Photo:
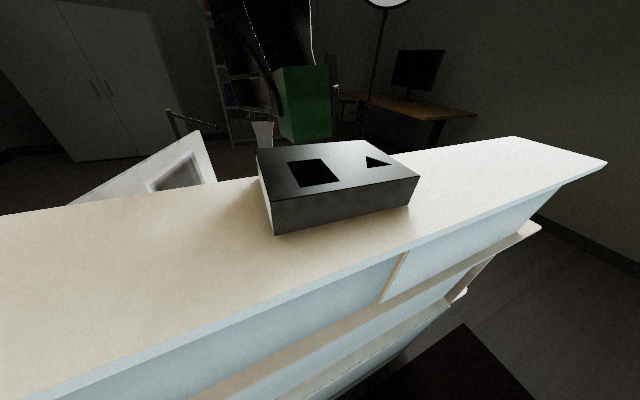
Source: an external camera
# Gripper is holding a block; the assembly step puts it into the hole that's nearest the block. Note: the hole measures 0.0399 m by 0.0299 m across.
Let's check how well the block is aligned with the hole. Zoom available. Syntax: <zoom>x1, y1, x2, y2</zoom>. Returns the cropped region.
<zoom>170, 20, 390, 240</zoom>
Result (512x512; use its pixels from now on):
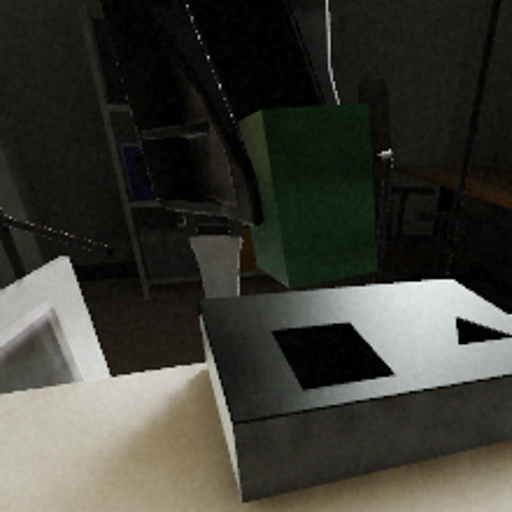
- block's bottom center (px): (312, 268)
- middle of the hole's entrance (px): (329, 351)
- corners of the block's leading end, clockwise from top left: (257, 266), (330, 253), (377, 271), (289, 288)
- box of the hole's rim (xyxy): [270, 321, 396, 390]
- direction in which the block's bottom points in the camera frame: [0.09, 0.85, 0.52]
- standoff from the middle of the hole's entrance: 2.5 cm
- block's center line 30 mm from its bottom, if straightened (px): (313, 155)
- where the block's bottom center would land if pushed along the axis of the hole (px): (312, 341)

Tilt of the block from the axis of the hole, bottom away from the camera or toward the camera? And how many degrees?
toward, 6.2°

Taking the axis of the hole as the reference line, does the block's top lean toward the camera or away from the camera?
away

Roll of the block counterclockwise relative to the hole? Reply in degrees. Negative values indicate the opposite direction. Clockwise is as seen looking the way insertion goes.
2.7

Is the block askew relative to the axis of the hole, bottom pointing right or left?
right

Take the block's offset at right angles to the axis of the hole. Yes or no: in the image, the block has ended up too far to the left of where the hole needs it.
Yes

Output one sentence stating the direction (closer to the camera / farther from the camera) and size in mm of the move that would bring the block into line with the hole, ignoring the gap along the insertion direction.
Move it 7 mm closer to the camera.
